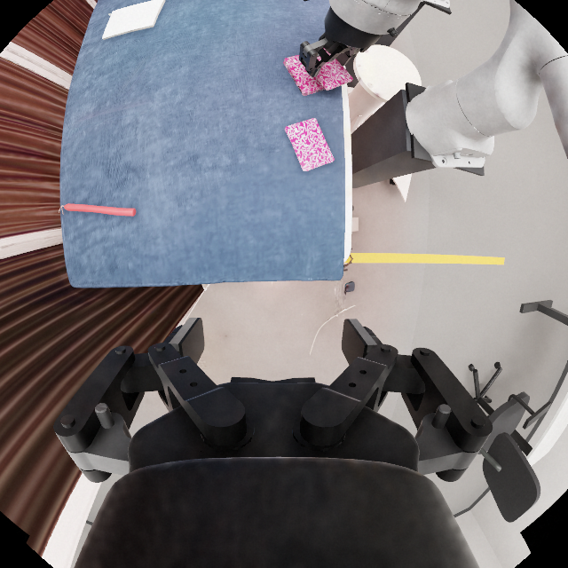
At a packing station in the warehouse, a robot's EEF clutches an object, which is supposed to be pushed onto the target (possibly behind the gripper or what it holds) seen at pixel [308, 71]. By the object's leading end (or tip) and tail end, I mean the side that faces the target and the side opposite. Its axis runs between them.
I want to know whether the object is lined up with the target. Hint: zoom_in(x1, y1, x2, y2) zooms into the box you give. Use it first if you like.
zoom_in(250, 0, 390, 140)
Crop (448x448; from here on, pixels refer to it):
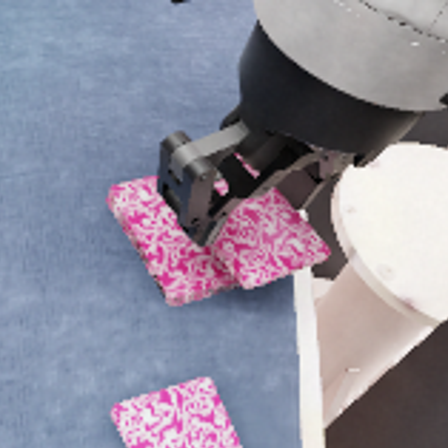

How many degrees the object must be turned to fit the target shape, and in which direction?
11° clockwise

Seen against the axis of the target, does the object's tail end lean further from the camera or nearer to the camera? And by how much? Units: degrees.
further, 2°

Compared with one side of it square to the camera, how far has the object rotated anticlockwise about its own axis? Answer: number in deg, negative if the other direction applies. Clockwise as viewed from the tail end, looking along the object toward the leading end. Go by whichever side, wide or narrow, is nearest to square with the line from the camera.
-35

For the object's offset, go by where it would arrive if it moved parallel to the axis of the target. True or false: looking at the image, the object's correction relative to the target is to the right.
False

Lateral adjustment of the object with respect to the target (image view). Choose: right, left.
Left

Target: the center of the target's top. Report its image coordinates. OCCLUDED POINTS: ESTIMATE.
[185, 227]

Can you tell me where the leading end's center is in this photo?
[242, 217]

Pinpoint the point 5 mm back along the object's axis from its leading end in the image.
[244, 212]

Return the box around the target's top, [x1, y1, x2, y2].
[107, 164, 264, 299]

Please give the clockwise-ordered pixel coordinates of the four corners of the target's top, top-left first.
[107, 186], [200, 164], [264, 275], [169, 299]

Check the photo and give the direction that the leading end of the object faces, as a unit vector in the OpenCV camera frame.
[-0.10, -0.23, 0.97]

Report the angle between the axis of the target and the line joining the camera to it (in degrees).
34°

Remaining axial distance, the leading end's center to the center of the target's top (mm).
Can't tell exactly from this far: roughly 16 to 68 mm. A closer look would help.

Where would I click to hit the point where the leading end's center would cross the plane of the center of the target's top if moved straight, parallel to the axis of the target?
[233, 237]

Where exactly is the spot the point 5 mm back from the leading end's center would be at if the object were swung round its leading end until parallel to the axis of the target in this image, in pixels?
[244, 212]
